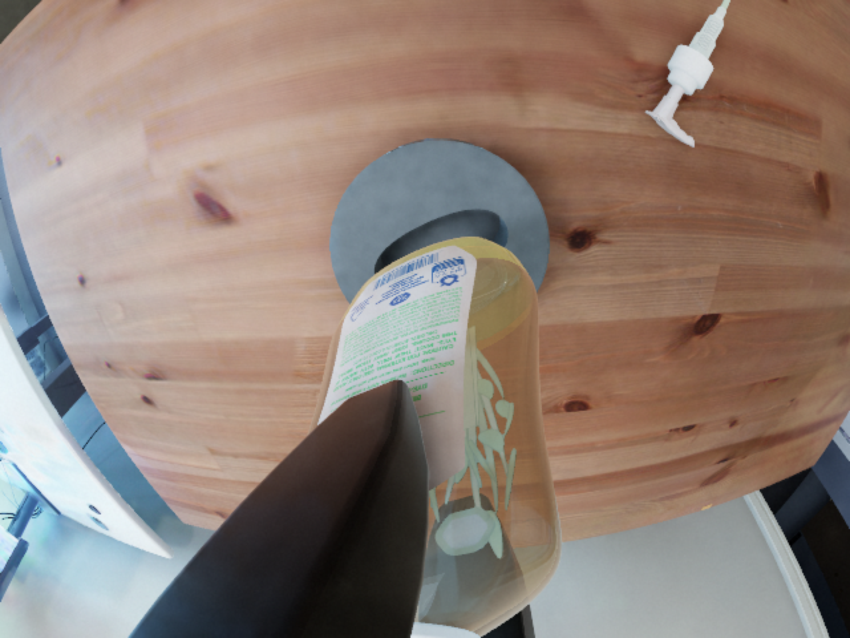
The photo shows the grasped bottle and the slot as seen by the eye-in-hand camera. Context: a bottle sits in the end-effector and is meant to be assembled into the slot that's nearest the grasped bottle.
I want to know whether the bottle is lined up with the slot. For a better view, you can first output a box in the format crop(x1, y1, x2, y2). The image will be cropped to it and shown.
crop(250, 90, 650, 490)
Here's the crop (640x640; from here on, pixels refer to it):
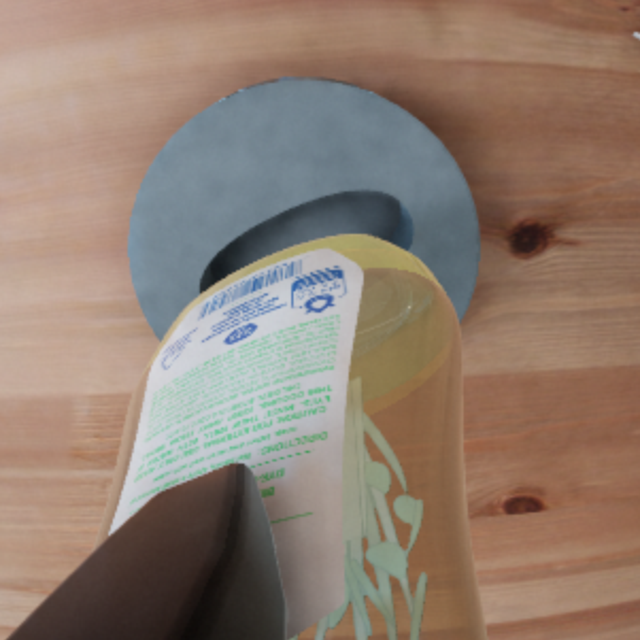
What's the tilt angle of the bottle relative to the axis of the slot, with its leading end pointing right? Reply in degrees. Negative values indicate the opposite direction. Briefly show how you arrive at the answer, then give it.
Leading end at (290, 317)
50 mm back along its center line: (283, 431)
If it were straight, that would be at (286, 429)
The difference has a component of 3.0 px left
At about 5.31 px/mm, that's 3.0 / 5.31 = 0.6 mm
Its back end leans asin(0.6 / 50) = 1° that way, so its leading end points right
Final answer: 1
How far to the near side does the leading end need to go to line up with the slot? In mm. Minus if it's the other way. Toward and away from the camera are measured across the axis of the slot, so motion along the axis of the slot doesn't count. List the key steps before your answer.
Leading end at (290, 317), slot at (304, 262)
Gap along the axis ≈ 49.3 mm
Pushed straight in, it lands at (293, 255)
Its miss has a component of 6.3 px to the near side
Scale that way ≈ 2.79 px/mm
Offset = 6.3 / 2.79 = 2.3 mm
Final answer: -2.3
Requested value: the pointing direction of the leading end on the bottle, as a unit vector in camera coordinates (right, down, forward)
[0.04, -0.50, 0.86]
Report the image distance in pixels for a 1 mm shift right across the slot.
3.0
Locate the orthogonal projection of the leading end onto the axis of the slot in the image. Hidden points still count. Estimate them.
(305, 325)
